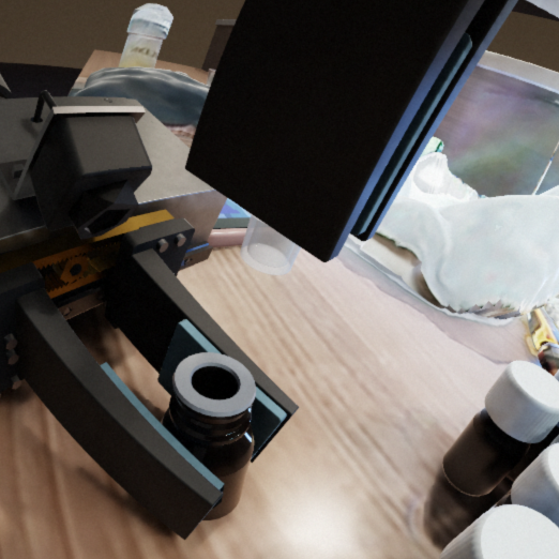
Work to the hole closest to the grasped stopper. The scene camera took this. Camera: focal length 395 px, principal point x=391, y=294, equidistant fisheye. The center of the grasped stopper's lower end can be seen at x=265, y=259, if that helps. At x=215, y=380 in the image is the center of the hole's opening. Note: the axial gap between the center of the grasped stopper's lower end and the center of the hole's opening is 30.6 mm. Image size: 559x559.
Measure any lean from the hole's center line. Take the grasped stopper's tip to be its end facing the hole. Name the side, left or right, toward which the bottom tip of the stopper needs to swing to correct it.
right

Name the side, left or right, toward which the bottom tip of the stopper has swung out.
left

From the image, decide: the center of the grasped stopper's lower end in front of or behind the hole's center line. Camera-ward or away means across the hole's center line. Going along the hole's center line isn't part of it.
behind

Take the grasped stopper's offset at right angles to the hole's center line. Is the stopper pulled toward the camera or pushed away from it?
pushed

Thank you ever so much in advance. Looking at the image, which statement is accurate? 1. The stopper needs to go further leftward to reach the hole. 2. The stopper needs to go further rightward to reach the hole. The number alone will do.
1

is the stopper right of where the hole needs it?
yes

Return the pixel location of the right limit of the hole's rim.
x=239, y=386

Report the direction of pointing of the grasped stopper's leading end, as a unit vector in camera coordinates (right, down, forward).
[-0.46, 0.79, 0.41]

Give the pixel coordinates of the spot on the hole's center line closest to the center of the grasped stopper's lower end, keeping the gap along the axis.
x=242, y=258
